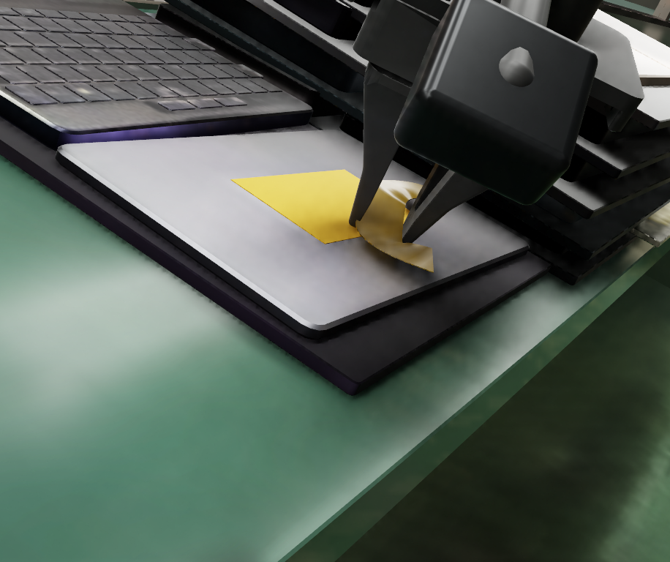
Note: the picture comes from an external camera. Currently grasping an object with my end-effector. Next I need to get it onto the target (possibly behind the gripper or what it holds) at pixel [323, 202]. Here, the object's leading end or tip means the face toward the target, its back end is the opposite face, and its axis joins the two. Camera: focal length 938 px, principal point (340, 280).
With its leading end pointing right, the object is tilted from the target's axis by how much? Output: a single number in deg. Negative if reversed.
6.4
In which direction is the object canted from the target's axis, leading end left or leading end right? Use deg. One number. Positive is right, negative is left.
6.4
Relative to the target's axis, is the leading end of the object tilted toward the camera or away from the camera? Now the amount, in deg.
toward, 1.0 degrees
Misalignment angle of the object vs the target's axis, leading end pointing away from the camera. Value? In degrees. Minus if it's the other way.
-1.0
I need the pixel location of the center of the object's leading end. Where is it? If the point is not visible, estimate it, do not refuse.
(391, 218)
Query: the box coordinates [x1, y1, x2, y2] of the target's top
[51, 128, 526, 329]
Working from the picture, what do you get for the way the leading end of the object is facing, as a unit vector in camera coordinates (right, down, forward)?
[-0.27, 0.89, 0.37]
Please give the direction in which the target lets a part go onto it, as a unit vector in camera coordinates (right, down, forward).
[-0.38, 0.84, 0.39]
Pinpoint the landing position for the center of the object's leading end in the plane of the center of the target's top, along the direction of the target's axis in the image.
(386, 228)
